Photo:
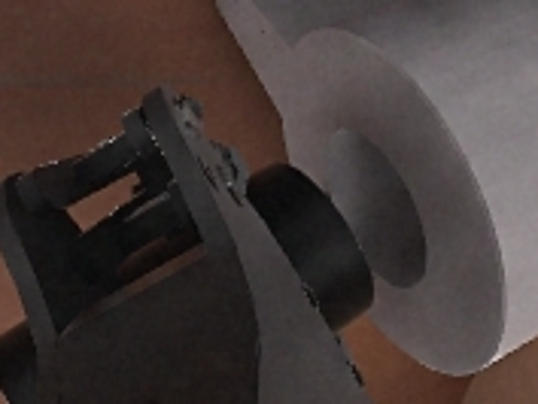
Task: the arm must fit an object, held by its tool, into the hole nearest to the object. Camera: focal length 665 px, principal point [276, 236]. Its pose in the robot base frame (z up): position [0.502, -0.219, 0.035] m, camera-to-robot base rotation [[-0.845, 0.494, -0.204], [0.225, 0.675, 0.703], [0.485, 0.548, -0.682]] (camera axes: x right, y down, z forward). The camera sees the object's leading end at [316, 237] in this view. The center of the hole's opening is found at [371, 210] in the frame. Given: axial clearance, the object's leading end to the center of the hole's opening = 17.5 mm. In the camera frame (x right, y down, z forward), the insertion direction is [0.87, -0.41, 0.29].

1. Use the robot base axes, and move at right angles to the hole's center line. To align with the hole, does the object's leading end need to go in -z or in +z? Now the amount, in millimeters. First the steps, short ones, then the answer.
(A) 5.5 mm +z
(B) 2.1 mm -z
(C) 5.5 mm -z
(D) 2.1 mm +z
Move down in the image ≈ -0.1 mm, along [0.08, 0.69, 0.72]
Move away from the camera ≈ 2.9 mm, along [0.09, 0.72, -0.69]
z: -0.1 × 0.72 + 2.9 × -0.69 = -2.1 mm
Answer: B
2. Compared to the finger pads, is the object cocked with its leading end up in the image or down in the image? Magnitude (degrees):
Hard to tell from this view: somewhere between 19 deg up and 10 deg down. A closer look or another angle would help.
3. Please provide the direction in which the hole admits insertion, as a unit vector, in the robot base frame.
[-0.99, 0.12, 0.00]
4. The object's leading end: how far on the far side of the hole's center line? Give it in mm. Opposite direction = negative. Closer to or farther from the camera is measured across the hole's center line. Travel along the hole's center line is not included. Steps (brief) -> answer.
Leading end at [316, 237], hole at [371, 210]
Gap along the axis ≈ 17.5 mm
Pushed straight in, it lands at [376, 209]
Its miss has a component of 4.9 px toward the camera
Scale that way ≈ 1.7 px/mm
Offset = 4.9 / 1.7 = 2.9 mm
Answer: -2.9
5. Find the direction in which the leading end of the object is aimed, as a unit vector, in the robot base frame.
[-0.99, 0.04, -0.10]
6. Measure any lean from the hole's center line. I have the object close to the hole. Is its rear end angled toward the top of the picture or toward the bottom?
Bottom
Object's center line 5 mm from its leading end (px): [300, 248]
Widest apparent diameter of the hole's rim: 173 px
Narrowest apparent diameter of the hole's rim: 75 px
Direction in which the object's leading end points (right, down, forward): [0.80, -0.52, 0.30]
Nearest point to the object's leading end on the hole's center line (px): [313, 239]
